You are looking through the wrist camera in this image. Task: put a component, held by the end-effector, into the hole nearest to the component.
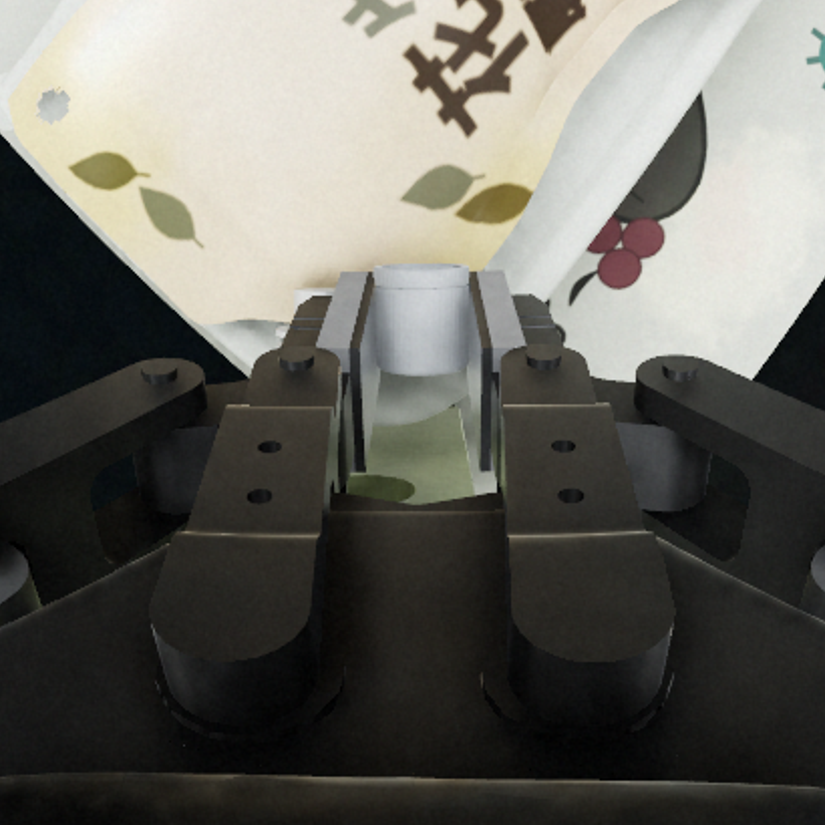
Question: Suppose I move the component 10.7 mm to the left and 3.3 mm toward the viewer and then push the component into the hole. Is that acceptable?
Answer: Yes. It's already straight, so go ahead.
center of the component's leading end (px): (422, 368)
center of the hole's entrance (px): (365, 489)
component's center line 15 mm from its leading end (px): (421, 287)
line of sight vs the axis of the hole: 71°
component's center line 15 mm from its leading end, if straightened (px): (421, 287)
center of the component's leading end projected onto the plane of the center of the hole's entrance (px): (424, 483)
